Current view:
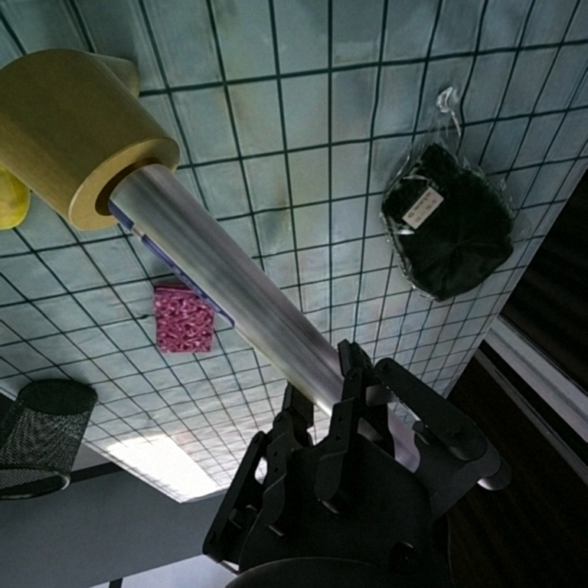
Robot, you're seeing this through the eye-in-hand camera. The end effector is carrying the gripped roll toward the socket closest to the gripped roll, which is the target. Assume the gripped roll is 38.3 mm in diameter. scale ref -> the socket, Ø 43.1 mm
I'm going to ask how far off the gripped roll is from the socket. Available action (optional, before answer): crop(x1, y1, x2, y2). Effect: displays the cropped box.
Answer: crop(0, 90, 300, 390)
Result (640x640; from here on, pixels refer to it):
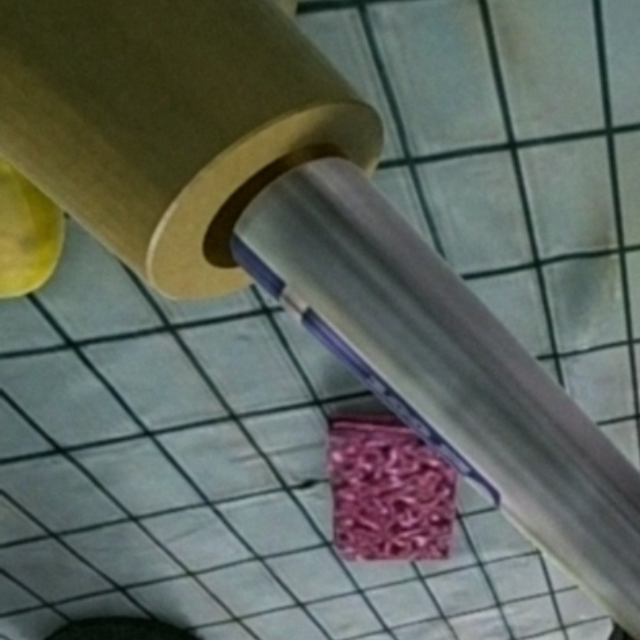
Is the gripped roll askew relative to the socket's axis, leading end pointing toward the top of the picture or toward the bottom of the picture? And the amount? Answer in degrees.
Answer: 1 degree up
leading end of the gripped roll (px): [291, 206]
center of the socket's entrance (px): [281, 208]
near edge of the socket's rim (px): [249, 177]
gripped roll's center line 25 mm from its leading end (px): [368, 284]
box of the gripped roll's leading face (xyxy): [225, 152, 349, 256]
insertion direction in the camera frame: [-0.66, -0.70, -0.26]
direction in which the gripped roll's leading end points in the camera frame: [-0.65, -0.71, -0.26]
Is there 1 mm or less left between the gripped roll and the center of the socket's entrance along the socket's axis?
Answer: yes
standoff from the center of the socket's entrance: 1 mm
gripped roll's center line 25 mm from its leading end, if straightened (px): [369, 283]
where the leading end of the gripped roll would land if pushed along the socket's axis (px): [288, 203]
